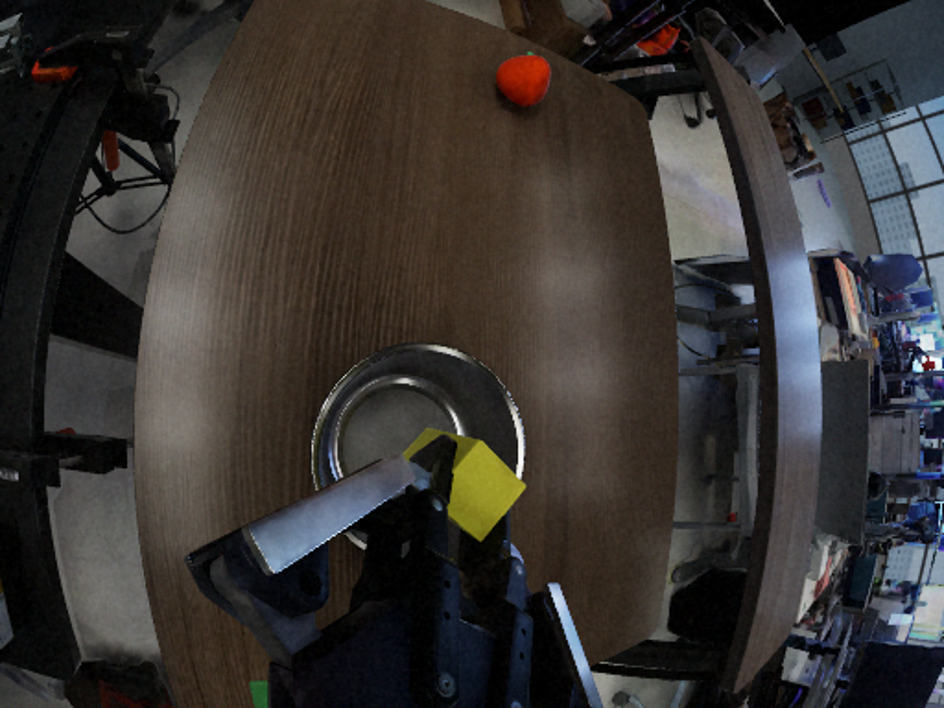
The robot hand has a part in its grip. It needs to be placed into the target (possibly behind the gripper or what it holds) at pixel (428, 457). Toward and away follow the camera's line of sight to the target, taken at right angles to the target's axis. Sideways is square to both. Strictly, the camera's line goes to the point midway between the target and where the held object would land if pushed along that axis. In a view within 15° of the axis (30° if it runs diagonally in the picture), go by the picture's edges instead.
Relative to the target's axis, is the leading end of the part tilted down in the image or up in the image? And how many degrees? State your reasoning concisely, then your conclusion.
Leading end at x=427, y=466
50 mm back along its center line: x=471, y=486
If it were straight, that would be at x=472, y=484
The difference has a component of 2.2 px down in the image
At about 2.5 px/mm, that's 2.2 / 2.5 = 0.9 mm
Its rear end leans asin(0.9 / 50) = 1° that way, so its leading end points up in the image
So: Up, 1°

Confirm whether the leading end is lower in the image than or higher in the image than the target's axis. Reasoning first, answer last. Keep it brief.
Leading end at x=427, y=466, target at x=428, y=457
Gap along the axis ≈ 1.8 mm
Pushed straight in, it lands at x=426, y=465
Its miss has a component of 8.6 px down in the image
Scale that way ≈ 1.94 px/mm
Offset = 8.6 / 1.94 = 4.4 mm
So: Lower

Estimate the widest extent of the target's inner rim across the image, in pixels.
215 px

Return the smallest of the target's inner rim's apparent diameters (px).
203 px

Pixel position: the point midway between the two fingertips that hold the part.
x=461, y=474

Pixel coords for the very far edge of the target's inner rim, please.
x=515, y=490

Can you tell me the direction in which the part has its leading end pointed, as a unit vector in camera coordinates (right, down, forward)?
[-0.44, 0.09, 0.89]
